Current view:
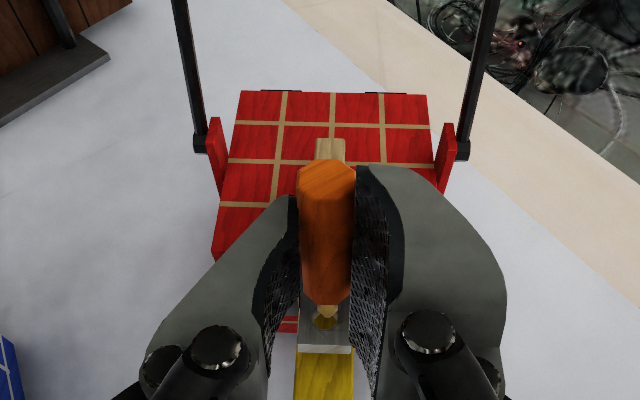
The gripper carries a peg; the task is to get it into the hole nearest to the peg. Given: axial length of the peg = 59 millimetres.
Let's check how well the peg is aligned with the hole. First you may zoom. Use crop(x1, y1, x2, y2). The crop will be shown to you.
crop(280, 250, 380, 350)
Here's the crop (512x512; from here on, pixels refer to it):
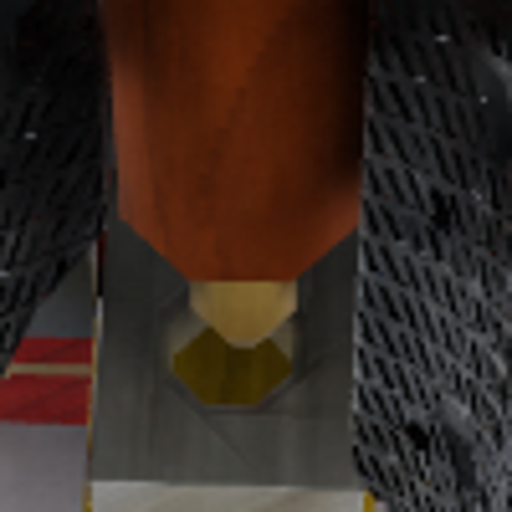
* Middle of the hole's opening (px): [231, 340]
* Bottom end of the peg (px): [244, 323]
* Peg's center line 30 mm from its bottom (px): [241, 25]
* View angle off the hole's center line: 23°
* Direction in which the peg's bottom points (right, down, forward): [0.02, 0.66, 0.75]
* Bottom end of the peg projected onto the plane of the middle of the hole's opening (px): [243, 340]
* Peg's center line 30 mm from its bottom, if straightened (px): [245, 76]
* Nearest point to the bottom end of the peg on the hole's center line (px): [231, 324]

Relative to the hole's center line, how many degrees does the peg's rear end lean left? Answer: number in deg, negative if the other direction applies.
0

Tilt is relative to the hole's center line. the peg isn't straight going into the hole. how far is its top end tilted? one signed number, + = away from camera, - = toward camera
+6°
